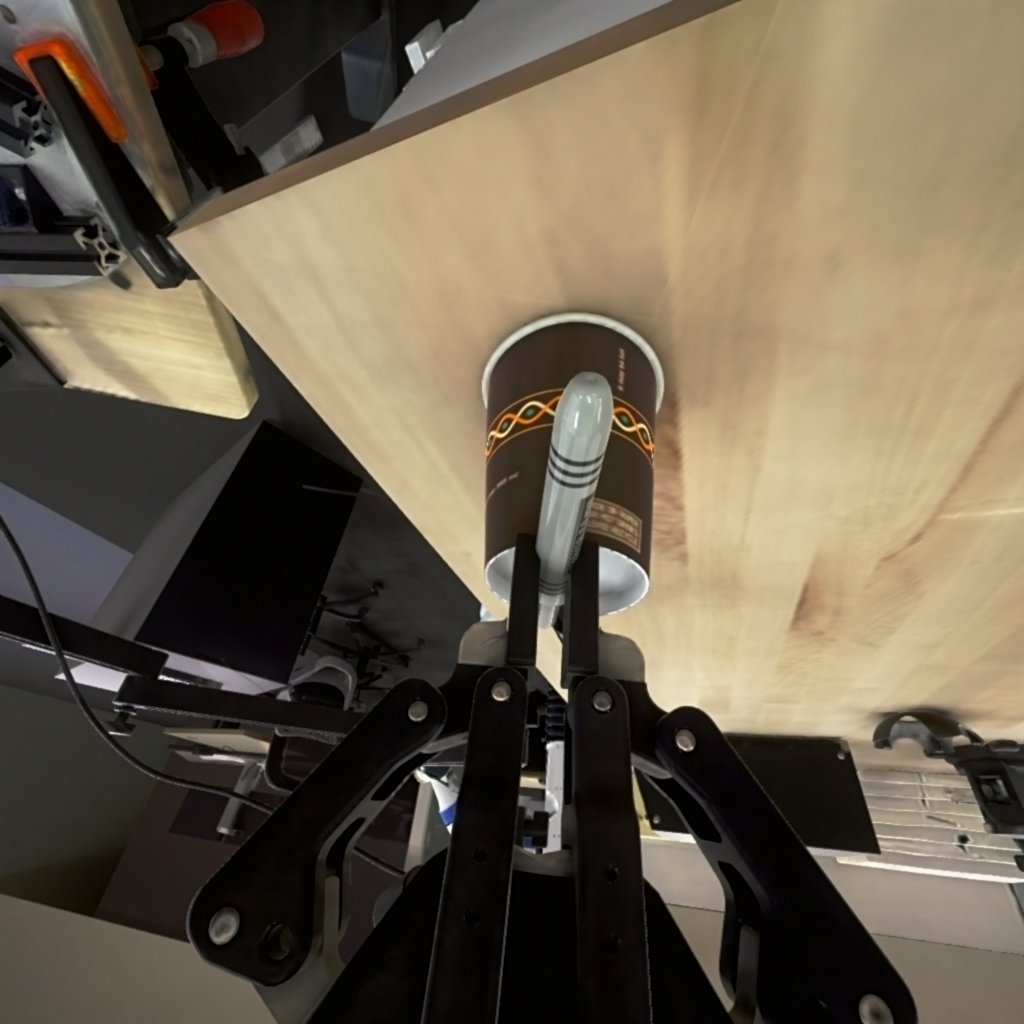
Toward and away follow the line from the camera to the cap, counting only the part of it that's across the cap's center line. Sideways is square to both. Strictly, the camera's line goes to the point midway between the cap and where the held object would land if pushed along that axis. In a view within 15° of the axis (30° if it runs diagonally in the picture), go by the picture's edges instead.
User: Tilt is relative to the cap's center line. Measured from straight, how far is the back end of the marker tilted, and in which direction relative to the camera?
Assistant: 11°, toward the camera

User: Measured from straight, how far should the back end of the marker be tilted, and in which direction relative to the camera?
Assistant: 11°, away from the camera

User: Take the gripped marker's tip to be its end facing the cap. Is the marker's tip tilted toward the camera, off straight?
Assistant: No.

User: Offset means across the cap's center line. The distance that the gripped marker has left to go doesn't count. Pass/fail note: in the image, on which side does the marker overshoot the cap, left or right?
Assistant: Left

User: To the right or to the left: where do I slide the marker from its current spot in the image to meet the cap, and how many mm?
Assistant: To the right, 7 mm

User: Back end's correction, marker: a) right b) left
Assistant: b
